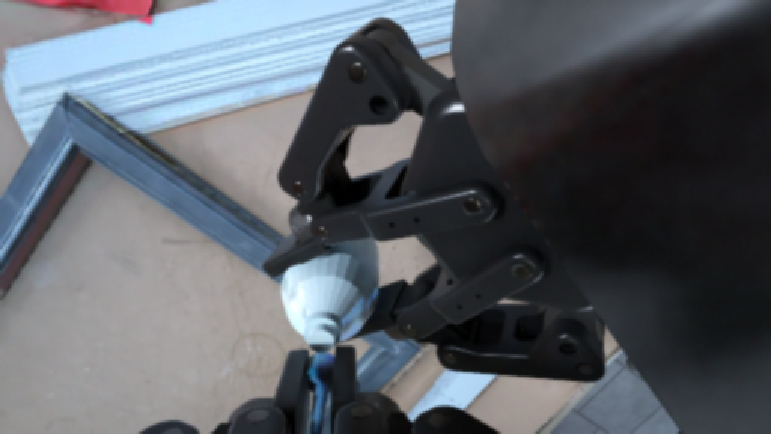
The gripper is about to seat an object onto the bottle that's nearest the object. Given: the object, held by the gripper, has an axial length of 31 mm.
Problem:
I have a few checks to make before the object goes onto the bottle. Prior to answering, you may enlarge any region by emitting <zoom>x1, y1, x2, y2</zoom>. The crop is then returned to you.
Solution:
<zoom>240, 264, 410, 434</zoom>
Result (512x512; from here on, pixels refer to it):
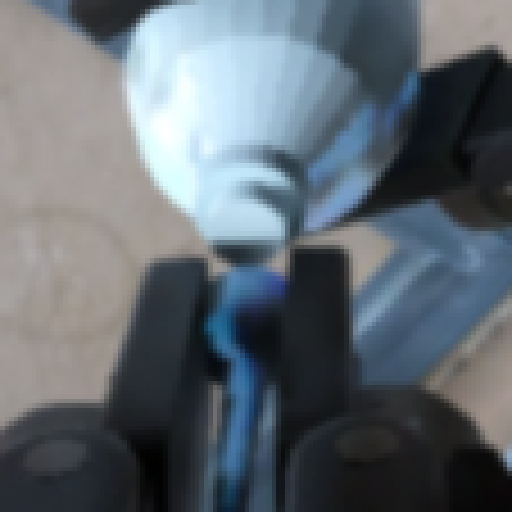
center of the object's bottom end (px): [250, 317]
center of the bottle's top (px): [246, 234]
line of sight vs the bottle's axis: 35 deg
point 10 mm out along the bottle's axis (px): [238, 289]
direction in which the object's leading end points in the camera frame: [-0.05, -0.27, 0.96]
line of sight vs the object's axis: 34 deg
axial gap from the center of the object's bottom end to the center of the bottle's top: 3 mm
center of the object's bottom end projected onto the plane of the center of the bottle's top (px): [252, 302]
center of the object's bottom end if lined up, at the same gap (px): [244, 249]
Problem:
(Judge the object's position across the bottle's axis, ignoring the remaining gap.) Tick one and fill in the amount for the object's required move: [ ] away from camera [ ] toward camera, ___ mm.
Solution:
Toward camera, 9 mm
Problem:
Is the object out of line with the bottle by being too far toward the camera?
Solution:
No
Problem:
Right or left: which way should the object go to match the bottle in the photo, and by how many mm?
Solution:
Left, 2 mm
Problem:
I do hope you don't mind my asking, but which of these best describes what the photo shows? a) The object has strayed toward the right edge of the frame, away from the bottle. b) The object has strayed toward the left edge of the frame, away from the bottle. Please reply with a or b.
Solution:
a
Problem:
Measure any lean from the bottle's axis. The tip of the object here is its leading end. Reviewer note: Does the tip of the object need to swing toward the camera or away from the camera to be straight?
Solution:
The tip needs to swing 4° toward the camera.
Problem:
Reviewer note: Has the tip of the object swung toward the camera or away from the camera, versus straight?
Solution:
The tip has swung 4° away from the camera.
